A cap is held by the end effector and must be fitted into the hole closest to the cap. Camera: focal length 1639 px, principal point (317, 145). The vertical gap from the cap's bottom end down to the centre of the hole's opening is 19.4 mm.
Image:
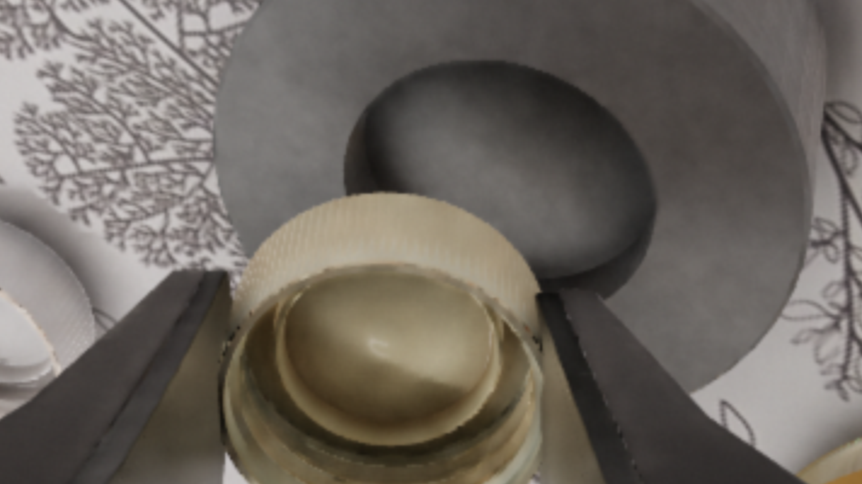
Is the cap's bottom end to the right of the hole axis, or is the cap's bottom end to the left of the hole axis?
Left
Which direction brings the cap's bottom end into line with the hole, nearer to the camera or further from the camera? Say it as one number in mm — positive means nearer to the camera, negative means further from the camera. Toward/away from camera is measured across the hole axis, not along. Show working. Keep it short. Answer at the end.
Leading end at (388, 328), hole at (495, 197)
Gap along the axis ≈ 19.4 mm
Pushed straight in, it lands at (436, 214)
Its miss has a component of 37.5 px further from the camera
Scale that way ≈ 7.63 px/mm
Offset = 37.5 / 7.63 = 4.9 mm
So: 4.9
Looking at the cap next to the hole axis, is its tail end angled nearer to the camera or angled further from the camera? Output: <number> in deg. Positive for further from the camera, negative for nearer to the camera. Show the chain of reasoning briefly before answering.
Leading end at (388, 328)
10 mm back along its center line: (385, 388)
If it were straight, that would be at (359, 396)
The difference has a component of 14.3 px nearer to the camera
At about 7.92 px/mm, that's 14.3 / 7.92 = 1.8 mm
Its tail end leans asin(1.8 / 10) = 10° that way, so its leading end points further from the camera
So: -10
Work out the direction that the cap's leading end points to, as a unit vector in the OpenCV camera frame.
[0.07, -0.45, 0.89]
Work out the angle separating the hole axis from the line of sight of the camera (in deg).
37°
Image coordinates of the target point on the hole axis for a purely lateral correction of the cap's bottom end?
(451, 312)
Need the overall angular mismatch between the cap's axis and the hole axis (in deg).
15°
